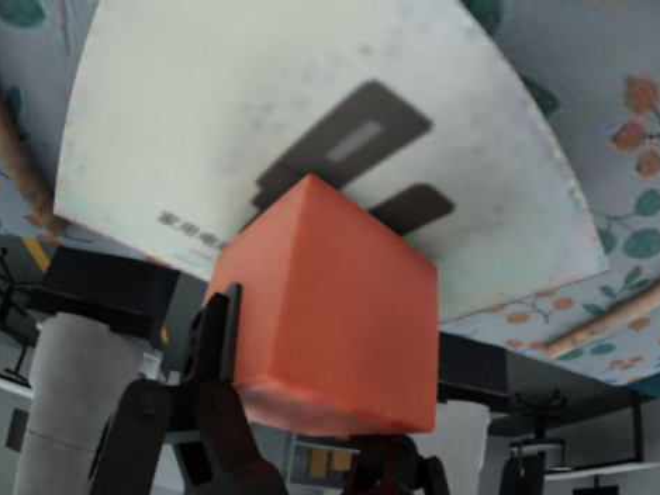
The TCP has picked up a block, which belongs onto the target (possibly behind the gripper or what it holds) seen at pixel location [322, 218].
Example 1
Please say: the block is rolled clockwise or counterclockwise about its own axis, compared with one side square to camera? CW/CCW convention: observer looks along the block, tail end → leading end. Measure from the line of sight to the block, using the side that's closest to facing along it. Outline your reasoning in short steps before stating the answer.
Across its leading end, its midline runs from (255, 218) to (378, 290)
Square to the camera, that would run from (244, 245) to (402, 271)
So it's rolled about 35° clockwise
Answer: clockwise
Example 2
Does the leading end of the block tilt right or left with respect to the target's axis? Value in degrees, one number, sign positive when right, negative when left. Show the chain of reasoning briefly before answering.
Leading end at (323, 257)
50 mm back along its center line: (305, 370)
If it were straight, that would be at (307, 370)
The difference has a component of 1.9 px left
At about 2.76 px/mm, that's 1.9 / 2.76 = 0.7 mm
Its tail end leans asin(0.7 / 50) = 1° that way, so its leading end points right
Answer: 1
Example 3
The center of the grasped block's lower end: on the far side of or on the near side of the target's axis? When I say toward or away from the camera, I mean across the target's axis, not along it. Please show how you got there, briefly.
Leading end at (323, 257), target at (322, 218)
Gap along the axis ≈ 1.0 mm
Pushed straight on, it lands at (324, 255)
Its miss has a component of 36.2 px to the far side
Scale that way ≈ 1.55 px/mm
Offset = 36.2 / 1.55 = 23.4 mm
Answer: far side
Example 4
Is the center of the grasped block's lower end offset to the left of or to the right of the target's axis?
right
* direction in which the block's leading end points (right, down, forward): [0.15, -0.91, 0.38]
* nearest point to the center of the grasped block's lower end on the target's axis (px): (322, 220)
